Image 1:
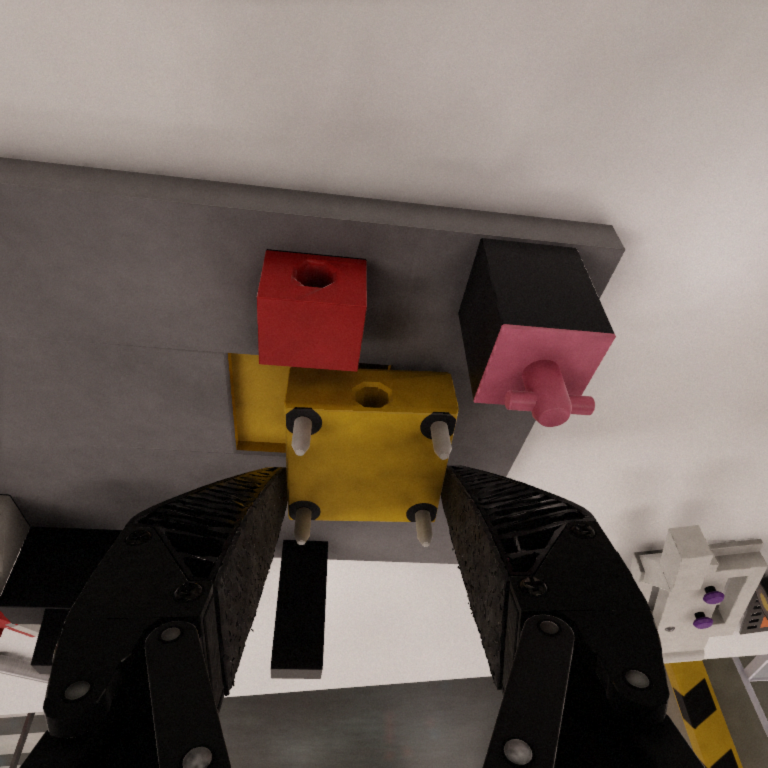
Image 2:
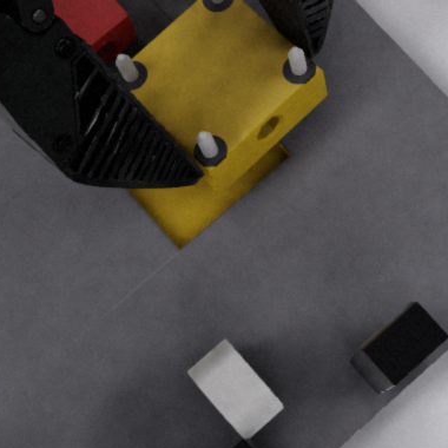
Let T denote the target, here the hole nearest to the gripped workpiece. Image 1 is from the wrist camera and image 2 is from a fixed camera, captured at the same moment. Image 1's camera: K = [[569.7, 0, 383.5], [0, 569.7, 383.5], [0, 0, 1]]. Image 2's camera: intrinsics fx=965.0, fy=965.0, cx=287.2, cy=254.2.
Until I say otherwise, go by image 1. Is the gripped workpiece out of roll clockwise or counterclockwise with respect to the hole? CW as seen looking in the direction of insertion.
Counterclockwise
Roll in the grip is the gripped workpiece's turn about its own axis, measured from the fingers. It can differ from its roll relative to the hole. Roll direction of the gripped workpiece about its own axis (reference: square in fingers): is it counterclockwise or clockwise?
Clockwise
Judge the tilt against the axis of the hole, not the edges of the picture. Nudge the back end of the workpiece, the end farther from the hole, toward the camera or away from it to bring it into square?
Away from it
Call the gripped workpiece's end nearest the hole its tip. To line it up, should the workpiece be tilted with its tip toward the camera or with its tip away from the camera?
Tilt it 9° with its tip toward the camera.
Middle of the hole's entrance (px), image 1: (307, 413)
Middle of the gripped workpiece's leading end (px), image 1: (366, 426)
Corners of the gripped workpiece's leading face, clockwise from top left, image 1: (290, 364), (449, 370), (429, 478), (293, 475)
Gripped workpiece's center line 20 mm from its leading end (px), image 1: (367, 474)
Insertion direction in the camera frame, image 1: [-0.03, -0.74, 0.68]
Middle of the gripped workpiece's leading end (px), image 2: (226, 101)
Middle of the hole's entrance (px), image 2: (188, 147)
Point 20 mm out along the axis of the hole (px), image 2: (180, 128)
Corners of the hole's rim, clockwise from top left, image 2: (82, 141), (196, 48), (293, 154), (179, 251)
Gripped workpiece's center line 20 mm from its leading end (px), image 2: (213, 70)
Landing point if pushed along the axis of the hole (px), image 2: (227, 106)
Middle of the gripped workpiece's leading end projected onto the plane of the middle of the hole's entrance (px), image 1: (366, 412)
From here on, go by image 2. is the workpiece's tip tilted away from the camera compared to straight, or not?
no
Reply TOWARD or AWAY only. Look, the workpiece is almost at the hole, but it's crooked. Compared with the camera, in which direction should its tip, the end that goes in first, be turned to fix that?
AWAY
